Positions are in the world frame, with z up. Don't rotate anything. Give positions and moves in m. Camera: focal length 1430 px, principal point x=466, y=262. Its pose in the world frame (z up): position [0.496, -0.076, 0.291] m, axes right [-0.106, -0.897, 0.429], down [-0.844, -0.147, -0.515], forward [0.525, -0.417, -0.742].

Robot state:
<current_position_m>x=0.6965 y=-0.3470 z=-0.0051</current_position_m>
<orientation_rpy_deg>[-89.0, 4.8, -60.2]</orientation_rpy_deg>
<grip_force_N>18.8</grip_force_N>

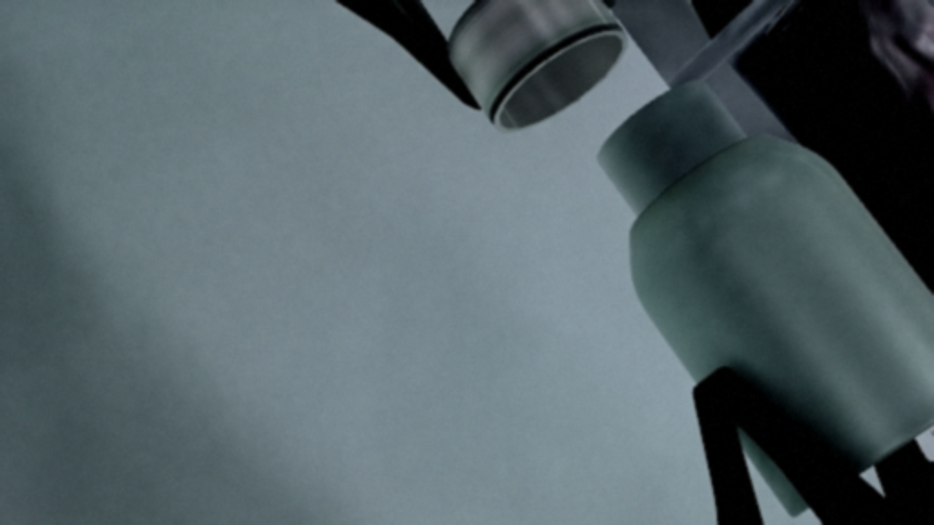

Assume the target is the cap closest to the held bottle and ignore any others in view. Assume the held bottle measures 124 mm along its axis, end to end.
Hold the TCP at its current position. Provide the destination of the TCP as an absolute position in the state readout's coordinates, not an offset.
x=0.6965 y=-0.3470 z=-0.0051
